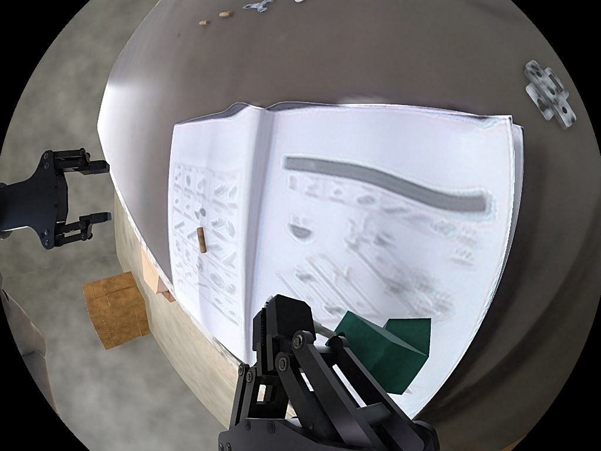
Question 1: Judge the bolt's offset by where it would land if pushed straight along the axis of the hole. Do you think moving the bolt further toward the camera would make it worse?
Yes
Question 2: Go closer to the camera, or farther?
Farther.
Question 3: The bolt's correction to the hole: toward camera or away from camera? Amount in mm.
Away from camera, 2.5 mm.
